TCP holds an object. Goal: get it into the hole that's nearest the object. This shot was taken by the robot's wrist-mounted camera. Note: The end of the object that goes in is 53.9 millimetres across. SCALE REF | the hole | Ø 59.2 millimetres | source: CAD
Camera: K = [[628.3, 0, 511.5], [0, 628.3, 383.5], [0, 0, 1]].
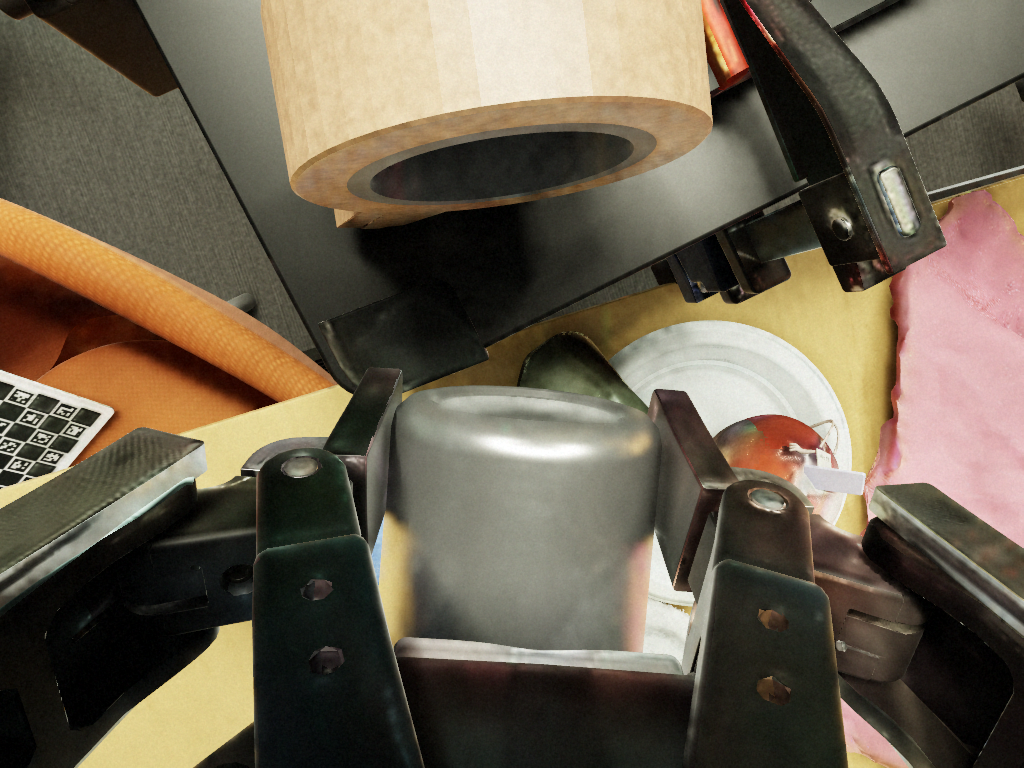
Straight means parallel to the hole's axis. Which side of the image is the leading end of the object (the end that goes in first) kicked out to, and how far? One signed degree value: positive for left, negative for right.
-12°
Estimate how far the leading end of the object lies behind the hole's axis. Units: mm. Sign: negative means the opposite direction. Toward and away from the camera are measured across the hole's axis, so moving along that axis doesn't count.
-23.4
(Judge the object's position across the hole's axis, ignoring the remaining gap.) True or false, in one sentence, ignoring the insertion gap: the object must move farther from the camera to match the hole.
True, it must move farther from the camera.
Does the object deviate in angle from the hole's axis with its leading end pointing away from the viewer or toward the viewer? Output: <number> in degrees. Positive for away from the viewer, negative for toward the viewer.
0
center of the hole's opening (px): [501, 172]
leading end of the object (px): [528, 401]
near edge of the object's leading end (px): [530, 424]
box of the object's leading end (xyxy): [404, 383, 653, 426]
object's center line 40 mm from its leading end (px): [512, 591]
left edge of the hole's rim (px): [373, 191]
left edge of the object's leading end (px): [406, 391]
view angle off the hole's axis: 78°
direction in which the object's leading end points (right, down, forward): [0.08, -0.99, -0.13]
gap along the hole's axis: 49.2 mm
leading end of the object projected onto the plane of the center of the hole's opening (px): [494, 146]
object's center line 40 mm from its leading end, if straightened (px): [554, 591]
